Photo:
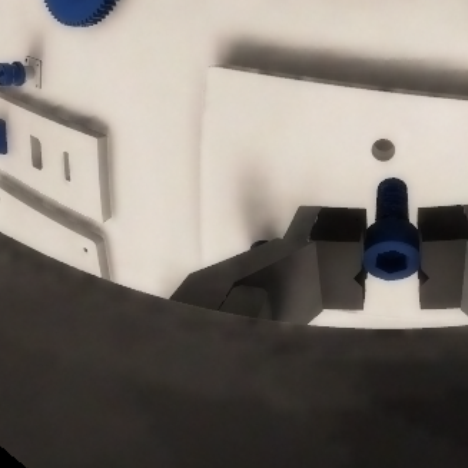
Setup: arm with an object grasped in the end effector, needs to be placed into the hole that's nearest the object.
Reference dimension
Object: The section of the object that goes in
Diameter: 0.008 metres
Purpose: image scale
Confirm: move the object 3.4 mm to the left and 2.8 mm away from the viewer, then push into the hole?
No. Tilt the object's tail end 13° toward the viewer, pivoting on its leading end. Then make that move, and push it straight in.
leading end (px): [392, 188]
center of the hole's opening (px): [383, 150]
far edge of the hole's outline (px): [382, 161]
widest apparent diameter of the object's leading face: 30 px
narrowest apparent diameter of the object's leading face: 24 px
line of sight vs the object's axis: 35°
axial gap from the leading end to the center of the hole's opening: 47.1 mm
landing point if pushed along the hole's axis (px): [392, 143]
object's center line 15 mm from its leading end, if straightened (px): [392, 211]
